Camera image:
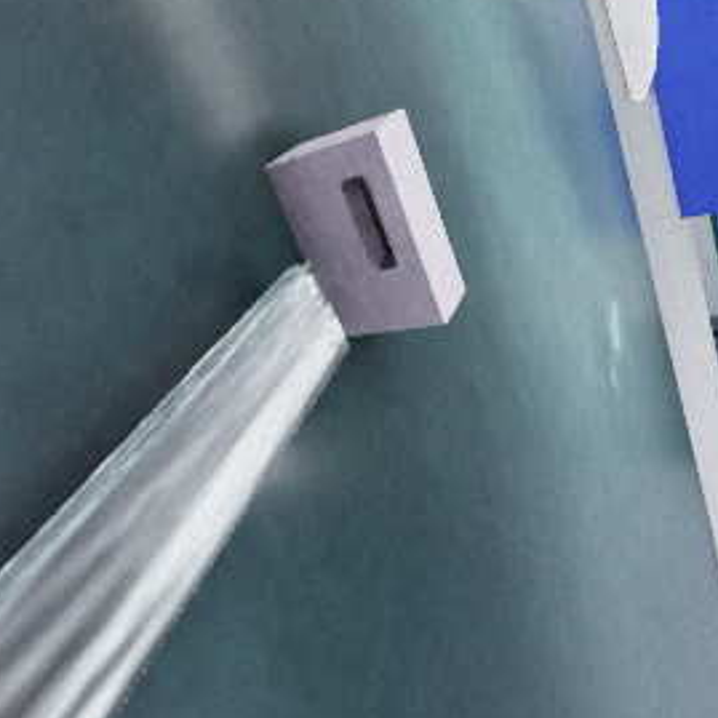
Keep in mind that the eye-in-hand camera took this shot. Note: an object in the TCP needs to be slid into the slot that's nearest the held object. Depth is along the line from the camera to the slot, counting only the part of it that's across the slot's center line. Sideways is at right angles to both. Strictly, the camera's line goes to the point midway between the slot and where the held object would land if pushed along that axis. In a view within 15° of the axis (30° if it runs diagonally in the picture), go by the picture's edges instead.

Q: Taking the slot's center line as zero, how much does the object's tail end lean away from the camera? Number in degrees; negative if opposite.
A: -4
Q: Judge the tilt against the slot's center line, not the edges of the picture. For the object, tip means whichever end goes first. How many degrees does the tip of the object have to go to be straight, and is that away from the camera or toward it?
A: 4°, toward the camera
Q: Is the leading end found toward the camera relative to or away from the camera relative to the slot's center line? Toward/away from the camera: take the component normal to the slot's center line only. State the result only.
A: Away
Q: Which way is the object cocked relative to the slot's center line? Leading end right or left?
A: Left
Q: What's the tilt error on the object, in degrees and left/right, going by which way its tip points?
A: 2° left
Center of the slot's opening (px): [368, 224]
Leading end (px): [320, 307]
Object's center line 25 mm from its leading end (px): [281, 359]
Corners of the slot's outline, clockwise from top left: [338, 181], [363, 174], [398, 267], [373, 271]
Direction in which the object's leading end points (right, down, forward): [0.39, -0.48, 0.78]
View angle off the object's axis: 37°
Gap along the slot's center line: 24 mm
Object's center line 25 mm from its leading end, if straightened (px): [274, 359]
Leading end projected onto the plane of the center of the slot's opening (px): [357, 266]
